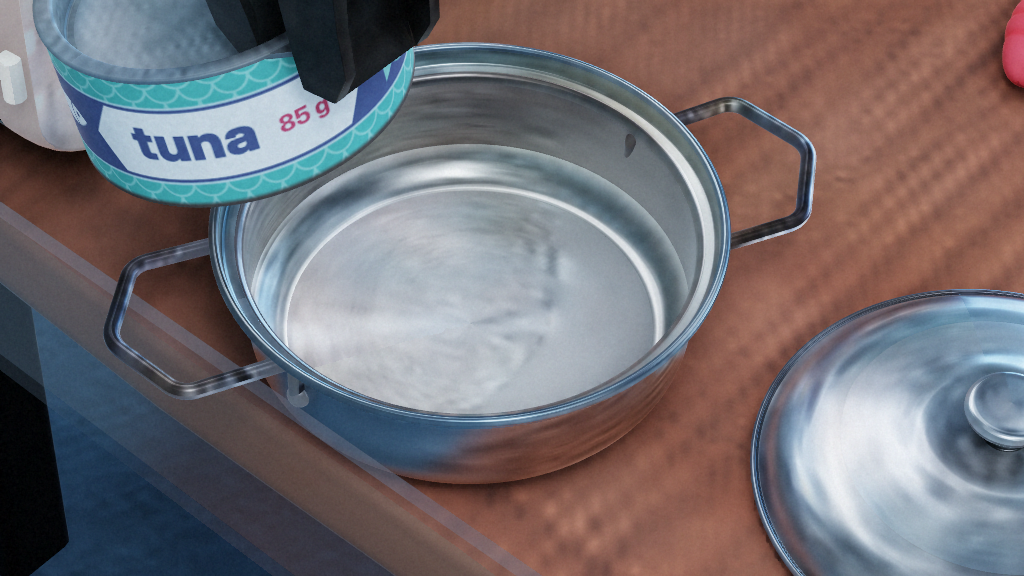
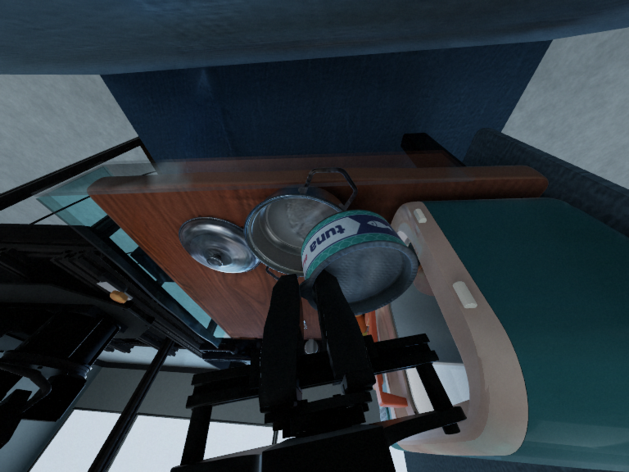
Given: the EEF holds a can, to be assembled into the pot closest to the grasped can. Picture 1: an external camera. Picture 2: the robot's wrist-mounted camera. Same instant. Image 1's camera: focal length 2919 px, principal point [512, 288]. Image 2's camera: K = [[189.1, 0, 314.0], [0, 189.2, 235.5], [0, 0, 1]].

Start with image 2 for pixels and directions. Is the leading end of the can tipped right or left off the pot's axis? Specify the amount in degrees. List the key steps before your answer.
Leading end at [346, 248]
30 mm back along its center line: [361, 283]
If it were straight, that would be at [349, 286]
The difference has a component of 11.3 px right
At about 1.72 px/mm, that's 11.3 / 1.72 = 6.6 mm
Its tail end leans asin(6.6 / 30) = 13° that way, so its leading end points left
Final answer: left, 13°
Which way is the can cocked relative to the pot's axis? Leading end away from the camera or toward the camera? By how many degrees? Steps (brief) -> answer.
Leading end at [346, 248]
30 mm back along its center line: [361, 283]
If it were straight, that would be at [349, 286]
The difference has a component of 2.7 px toward the camera
At about 0.97 px/mm, that's 2.7 / 0.97 = 2.8 mm
Its tail end leans asin(2.8 / 30) = 5° that way, so its leading end points away from the camera
Final answer: away, 5°
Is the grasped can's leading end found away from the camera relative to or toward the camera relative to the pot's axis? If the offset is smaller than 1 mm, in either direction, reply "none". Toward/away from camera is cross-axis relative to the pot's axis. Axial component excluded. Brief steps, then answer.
Image 2: leading end at [346, 248], pot at [301, 244]
Image 1: leading end at [250, 95], pot at [470, 220]
Let g be the gap along the axis, d the offset away from image 2's camera, and s the offset to the right in image 2
s ≈ 35.7 mm
In image 2 it looks -1.6 mm out along the axis: 0.73 g + 0.68 d - 0.1 s = -1.6
In image 1 it looks -41.9 mm across the axis (right is positive): 0.71 d - 0.7 s = -41.9
Solving: g = 24.9 mm, d = -23.8 mm
Final answer: toward
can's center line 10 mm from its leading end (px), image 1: [236, 55]
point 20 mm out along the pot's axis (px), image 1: [470, 148]
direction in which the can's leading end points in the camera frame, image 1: [0.21, 0.72, 0.67]
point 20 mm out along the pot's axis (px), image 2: [298, 261]
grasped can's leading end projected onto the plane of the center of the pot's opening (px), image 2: [344, 226]
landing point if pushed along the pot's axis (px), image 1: [256, 186]
